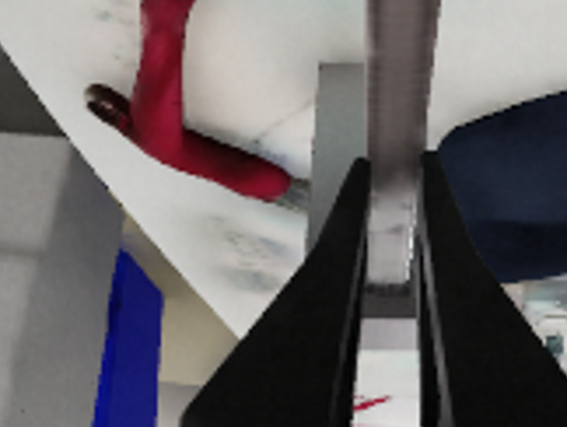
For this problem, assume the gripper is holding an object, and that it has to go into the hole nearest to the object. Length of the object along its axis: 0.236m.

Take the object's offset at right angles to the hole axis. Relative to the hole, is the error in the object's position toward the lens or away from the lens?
Away from the lens

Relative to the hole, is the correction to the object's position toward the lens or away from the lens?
Toward the lens
